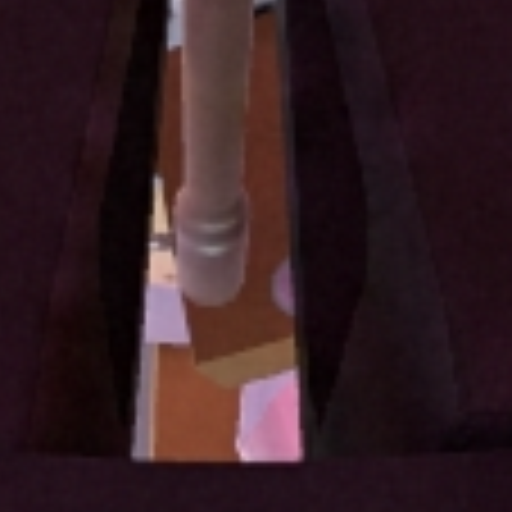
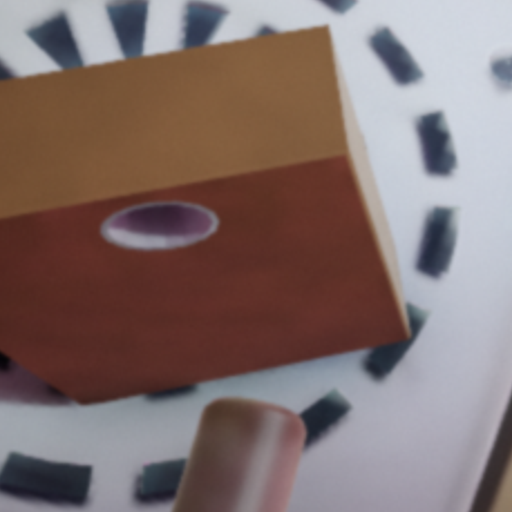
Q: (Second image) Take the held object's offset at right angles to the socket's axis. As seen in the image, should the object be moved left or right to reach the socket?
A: Left
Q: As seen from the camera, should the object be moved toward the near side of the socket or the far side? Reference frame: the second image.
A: far
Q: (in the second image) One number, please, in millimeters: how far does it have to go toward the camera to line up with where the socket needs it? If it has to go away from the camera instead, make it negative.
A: -6.7 mm
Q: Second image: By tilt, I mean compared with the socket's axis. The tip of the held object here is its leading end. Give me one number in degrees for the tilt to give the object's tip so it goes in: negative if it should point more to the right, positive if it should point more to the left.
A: +21.0°
